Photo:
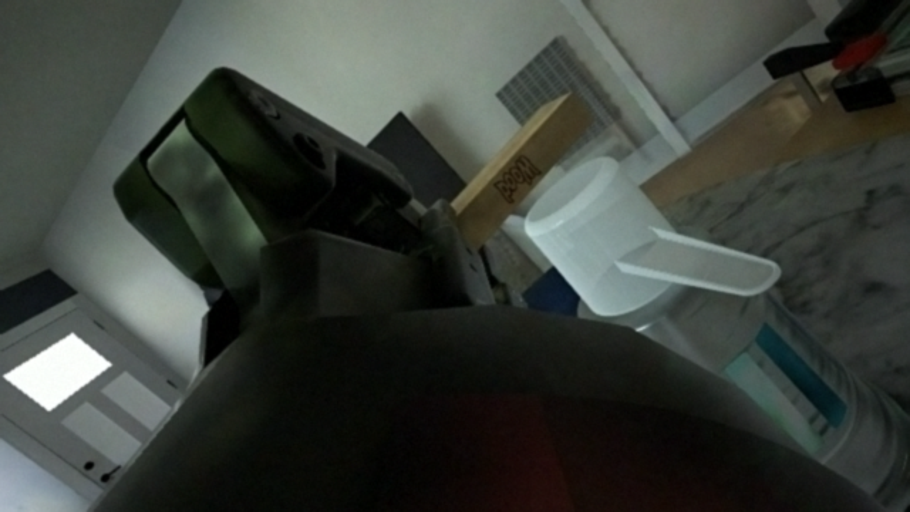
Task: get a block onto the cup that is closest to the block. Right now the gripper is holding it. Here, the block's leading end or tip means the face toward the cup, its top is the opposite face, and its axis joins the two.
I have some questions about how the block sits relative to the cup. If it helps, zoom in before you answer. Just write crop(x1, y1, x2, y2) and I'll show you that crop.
crop(370, 80, 640, 350)
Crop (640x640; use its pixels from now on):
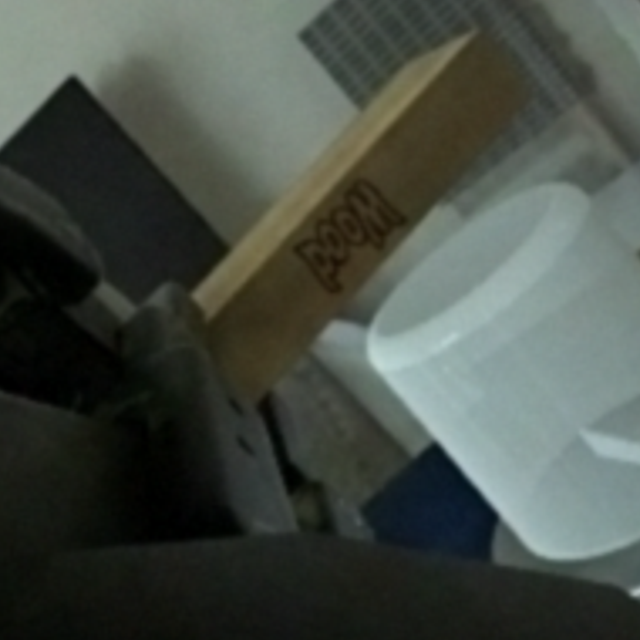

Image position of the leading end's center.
(357, 259)

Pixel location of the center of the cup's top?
(459, 262)

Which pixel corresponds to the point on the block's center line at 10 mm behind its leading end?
(318, 215)

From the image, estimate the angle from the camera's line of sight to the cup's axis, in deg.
75.4°

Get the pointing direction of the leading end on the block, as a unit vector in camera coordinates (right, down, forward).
[0.68, 0.68, 0.28]

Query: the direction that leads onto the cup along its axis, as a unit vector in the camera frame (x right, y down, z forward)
[0.67, 0.71, 0.20]

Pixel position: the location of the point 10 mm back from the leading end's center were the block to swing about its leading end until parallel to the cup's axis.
(318, 215)

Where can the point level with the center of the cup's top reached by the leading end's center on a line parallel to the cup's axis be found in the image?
(404, 313)

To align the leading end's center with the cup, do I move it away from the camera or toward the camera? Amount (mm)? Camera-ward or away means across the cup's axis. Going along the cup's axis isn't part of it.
Unclear from this view: probably between 1.0 mm toward and 9.0 mm away. A closer look or another angle would help.

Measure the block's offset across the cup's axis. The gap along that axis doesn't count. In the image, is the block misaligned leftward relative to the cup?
Yes

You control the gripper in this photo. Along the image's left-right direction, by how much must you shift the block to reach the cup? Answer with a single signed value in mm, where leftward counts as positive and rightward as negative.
-12.4 mm
